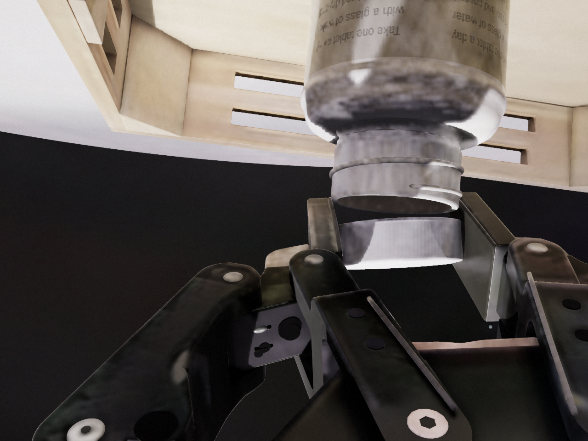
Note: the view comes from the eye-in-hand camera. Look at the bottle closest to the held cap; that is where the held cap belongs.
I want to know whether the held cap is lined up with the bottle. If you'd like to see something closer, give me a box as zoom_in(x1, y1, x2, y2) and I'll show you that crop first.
zoom_in(250, 70, 520, 340)
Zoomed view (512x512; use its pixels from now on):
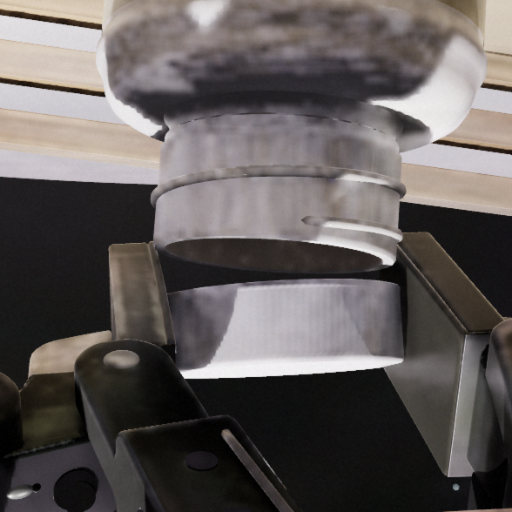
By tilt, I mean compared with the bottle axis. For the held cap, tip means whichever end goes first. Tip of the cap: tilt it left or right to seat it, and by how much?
Right by 7.7°
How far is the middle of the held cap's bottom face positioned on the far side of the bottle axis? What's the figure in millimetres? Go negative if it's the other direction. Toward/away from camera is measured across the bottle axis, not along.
12.9
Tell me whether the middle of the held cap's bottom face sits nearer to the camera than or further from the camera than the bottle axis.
Further
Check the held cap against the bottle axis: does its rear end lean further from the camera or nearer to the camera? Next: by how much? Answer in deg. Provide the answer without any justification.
0.5° nearer
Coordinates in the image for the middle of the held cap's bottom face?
(269, 297)
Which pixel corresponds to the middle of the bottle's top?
(271, 256)
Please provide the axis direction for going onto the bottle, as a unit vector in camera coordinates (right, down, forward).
[0.09, -0.99, 0.11]
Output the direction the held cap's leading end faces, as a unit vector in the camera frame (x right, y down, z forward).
[-0.04, -0.99, 0.14]
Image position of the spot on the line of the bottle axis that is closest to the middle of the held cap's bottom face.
(269, 287)
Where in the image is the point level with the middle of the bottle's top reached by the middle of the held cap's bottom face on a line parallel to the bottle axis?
(271, 268)
